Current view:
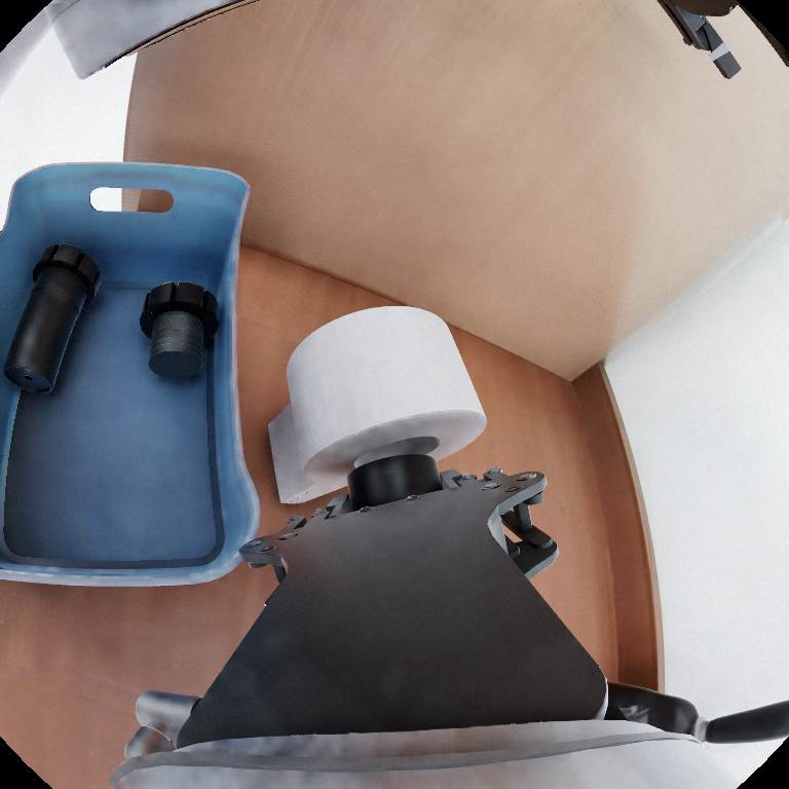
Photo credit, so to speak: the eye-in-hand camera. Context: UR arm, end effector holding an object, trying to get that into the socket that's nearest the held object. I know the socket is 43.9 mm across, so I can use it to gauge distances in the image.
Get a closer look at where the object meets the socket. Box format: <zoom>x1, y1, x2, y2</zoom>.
<zoom>260, 370, 450, 560</zoom>
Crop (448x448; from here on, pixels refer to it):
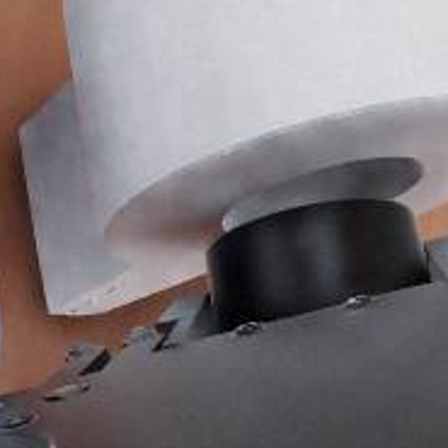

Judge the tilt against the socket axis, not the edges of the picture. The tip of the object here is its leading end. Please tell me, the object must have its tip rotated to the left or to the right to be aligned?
To the left.

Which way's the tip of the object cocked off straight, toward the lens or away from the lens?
Away

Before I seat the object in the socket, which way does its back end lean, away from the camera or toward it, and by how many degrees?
Toward the camera, by 4 degrees.

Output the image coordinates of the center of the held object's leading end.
(309, 238)

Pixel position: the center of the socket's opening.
(324, 200)

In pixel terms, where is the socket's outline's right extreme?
(425, 170)

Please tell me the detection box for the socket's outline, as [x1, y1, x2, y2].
[222, 156, 425, 236]

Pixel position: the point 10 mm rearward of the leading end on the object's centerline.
(320, 284)

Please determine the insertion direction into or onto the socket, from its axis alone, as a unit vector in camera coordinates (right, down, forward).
[-0.27, -0.87, 0.42]

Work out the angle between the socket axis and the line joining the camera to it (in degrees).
75°

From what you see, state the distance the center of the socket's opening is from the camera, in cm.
17.8 cm

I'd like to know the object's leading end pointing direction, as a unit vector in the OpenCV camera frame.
[-0.20, -0.85, 0.48]

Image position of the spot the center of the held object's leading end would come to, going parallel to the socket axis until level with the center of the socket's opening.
(299, 202)

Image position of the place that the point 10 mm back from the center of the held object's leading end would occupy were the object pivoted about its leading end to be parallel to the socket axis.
(323, 284)

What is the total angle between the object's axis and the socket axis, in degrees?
5°
